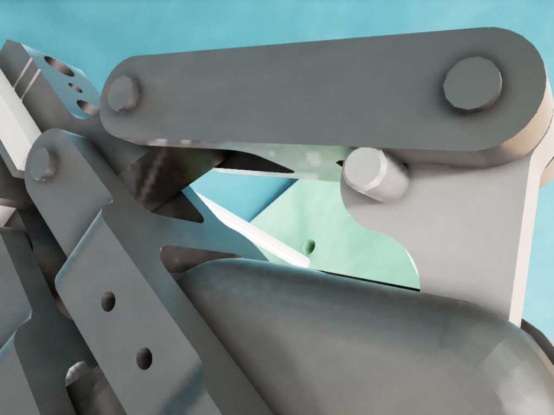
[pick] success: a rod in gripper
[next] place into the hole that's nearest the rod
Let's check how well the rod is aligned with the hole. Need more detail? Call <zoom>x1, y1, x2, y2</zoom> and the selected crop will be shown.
<zoom>240, 200, 340, 300</zoom>
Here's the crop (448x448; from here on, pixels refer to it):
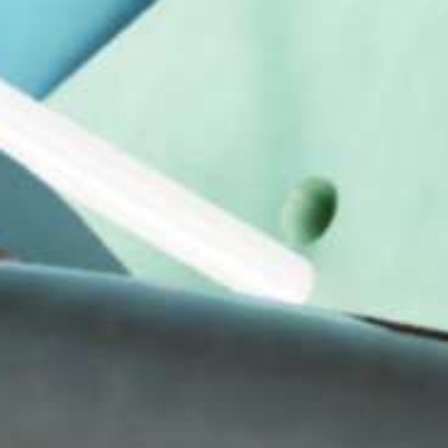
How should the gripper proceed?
Tilt the rod's rear end 3° down in the image and 7° closer to the camera, pivoting on its leading end. Move the rod 5 mm up in the image and 3 mm farther from the camera. Then push it straight in.
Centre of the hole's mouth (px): (308,211)
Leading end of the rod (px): (296,290)
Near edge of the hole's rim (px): (331,222)
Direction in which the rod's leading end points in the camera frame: [0.74, 0.47, 0.48]
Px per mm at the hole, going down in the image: 14.2
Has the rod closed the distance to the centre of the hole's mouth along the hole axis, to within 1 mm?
Yes
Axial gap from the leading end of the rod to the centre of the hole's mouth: 0 mm
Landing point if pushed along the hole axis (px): (299,291)
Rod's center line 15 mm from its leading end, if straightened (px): (143,212)
